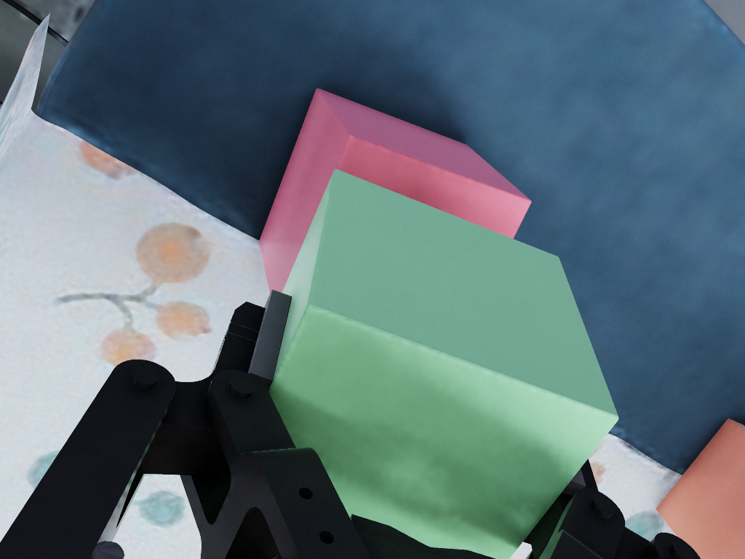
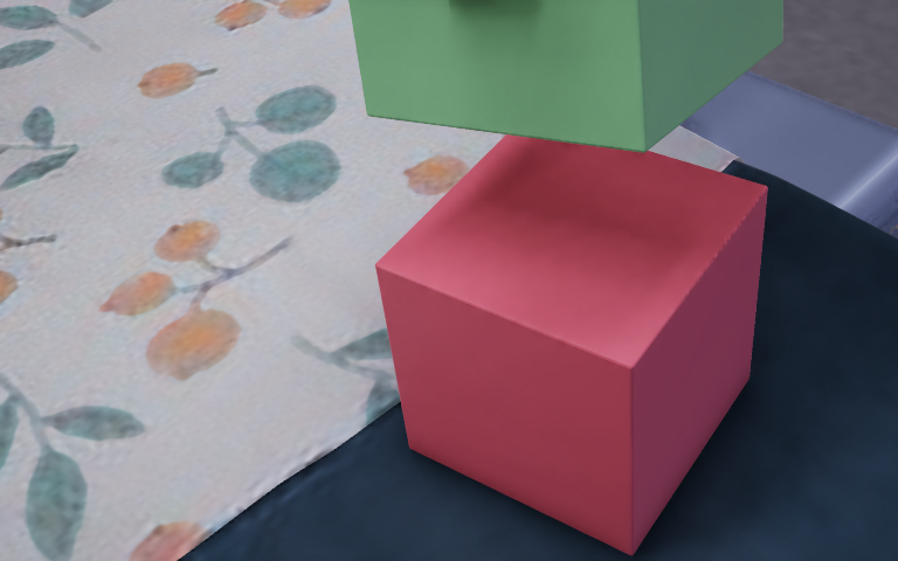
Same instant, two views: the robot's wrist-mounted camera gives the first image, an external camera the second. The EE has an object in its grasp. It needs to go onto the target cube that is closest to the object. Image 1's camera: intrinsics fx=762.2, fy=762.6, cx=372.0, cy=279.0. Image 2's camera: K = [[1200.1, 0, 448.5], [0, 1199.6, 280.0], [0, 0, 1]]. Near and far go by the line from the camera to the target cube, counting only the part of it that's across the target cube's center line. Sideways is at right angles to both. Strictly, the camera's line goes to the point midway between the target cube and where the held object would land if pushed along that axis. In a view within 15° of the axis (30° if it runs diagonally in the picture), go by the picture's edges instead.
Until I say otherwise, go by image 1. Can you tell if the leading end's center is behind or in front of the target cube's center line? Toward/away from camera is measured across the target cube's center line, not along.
In front
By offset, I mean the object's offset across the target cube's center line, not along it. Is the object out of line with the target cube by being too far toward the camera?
Yes
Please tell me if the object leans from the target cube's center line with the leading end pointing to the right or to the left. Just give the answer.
Right
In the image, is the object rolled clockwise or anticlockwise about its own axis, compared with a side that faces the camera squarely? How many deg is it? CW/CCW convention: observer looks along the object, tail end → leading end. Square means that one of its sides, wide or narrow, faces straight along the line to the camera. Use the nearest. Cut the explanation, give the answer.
24° clockwise
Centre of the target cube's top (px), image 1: [404, 261]
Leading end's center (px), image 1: [399, 309]
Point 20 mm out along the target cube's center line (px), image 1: [419, 286]
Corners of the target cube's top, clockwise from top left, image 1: [349, 133], [534, 200], [449, 368], [273, 322]
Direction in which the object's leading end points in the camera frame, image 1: [0.03, -0.51, 0.86]
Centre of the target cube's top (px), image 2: [573, 224]
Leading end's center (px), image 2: [577, 79]
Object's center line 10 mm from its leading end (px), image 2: [574, 37]
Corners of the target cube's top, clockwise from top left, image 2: [371, 264], [526, 111], [770, 185], [633, 369]
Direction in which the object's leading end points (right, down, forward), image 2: [0.13, 0.88, 0.46]
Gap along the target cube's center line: 34.6 mm
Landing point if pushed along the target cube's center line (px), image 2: [581, 197]
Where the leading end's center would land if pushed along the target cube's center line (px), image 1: [374, 262]
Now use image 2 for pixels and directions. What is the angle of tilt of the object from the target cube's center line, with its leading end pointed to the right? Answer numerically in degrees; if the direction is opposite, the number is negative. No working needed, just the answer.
3
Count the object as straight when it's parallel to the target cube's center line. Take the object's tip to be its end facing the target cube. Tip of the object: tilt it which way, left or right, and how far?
3° to the left
